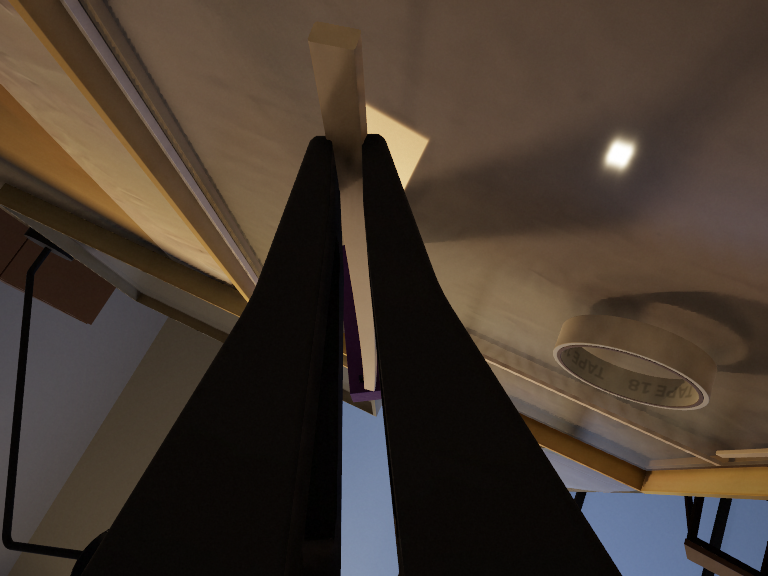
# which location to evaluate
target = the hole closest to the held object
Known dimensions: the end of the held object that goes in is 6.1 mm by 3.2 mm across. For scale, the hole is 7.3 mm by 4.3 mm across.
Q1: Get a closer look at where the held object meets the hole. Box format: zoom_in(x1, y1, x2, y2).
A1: zoom_in(320, 340, 420, 440)
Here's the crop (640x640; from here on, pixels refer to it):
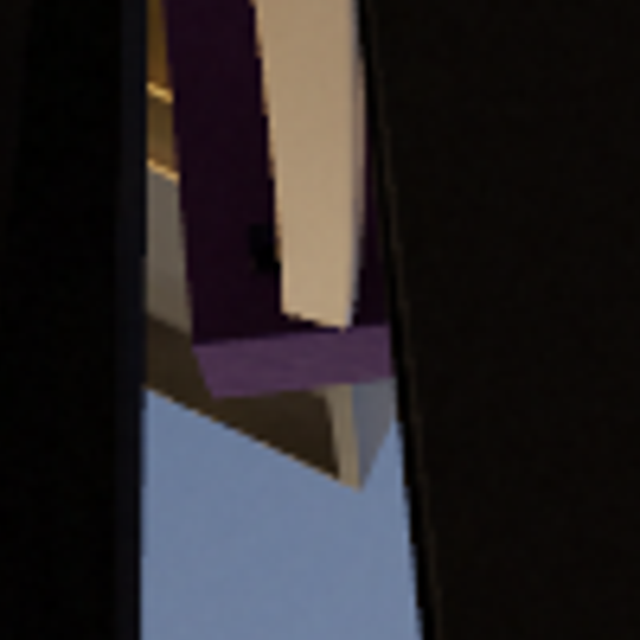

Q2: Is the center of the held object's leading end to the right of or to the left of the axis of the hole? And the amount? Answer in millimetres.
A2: 2.7 mm right

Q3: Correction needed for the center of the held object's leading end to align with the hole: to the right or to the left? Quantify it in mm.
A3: 2.7 mm left

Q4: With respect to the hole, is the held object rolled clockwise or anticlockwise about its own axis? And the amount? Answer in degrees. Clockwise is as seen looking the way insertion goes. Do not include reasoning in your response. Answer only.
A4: 21 deg clockwise

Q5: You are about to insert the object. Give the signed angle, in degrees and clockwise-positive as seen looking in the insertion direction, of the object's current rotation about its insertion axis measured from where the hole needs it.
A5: +21°

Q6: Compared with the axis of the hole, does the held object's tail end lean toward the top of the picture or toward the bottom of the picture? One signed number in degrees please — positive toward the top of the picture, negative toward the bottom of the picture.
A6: 1

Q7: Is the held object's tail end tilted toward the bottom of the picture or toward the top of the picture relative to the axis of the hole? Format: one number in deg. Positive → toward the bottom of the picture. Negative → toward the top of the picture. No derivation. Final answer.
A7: -1

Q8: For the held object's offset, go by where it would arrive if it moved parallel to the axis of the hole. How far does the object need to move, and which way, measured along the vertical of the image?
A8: 5.5 mm toward the top

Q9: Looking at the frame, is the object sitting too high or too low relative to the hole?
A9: Too low

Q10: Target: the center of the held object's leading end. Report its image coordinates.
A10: [319, 303]

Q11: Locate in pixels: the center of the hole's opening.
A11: [289, 244]

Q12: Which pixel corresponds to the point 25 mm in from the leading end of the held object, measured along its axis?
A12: [314, 249]

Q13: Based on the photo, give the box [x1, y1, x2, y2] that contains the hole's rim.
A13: [245, 215, 333, 273]

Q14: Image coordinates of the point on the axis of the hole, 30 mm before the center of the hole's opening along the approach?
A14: [278, 179]

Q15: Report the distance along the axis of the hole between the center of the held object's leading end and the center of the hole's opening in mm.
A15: Unclear when looking along the axis: probably 0 to 16 mm. A look from the side would settle it.

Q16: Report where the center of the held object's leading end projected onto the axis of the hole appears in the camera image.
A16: [288, 239]

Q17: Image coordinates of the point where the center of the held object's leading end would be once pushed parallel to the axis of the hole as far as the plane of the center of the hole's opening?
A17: [320, 308]

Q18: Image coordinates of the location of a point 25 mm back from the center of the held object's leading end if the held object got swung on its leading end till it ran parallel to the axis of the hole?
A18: [313, 253]
